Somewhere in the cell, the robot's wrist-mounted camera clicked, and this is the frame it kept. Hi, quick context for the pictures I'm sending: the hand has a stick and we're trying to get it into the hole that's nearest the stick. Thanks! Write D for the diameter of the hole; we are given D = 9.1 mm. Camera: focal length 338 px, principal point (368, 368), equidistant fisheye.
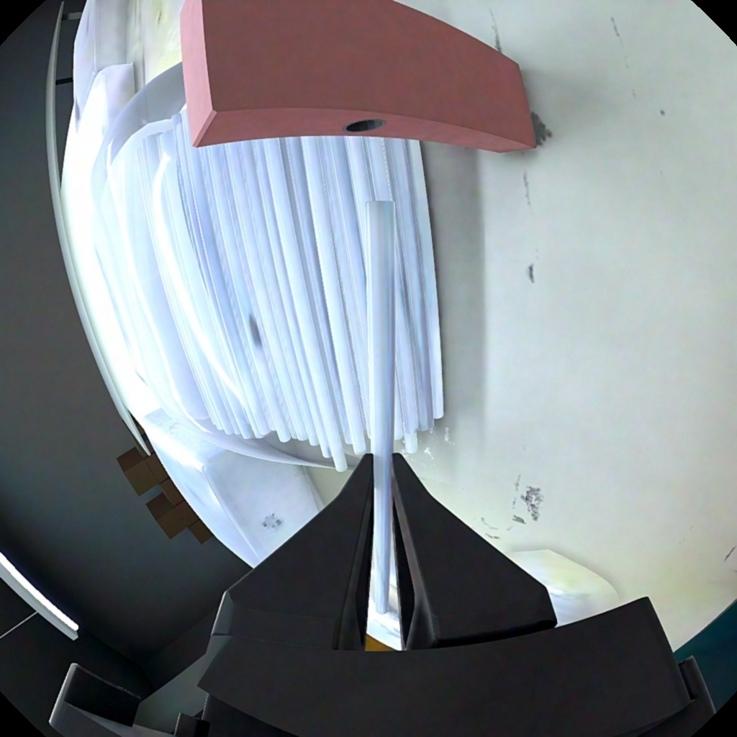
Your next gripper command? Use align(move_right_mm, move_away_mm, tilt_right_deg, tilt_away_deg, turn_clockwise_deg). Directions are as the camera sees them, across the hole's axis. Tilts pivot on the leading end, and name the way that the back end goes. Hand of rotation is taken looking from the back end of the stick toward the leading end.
align(-0.3, -4.4, 8, -1, 0)
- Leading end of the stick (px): (379, 201)
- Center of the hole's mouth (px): (364, 125)
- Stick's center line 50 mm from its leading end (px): (382, 378)
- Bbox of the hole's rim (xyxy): [345, 120, 382, 131]
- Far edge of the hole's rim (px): (365, 130)
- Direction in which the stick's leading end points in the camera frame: [-0.03, -0.90, -0.43]
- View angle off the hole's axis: 73 deg
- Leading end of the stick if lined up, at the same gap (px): (378, 200)
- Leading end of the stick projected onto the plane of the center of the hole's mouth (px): (366, 130)
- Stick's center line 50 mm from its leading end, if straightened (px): (407, 377)
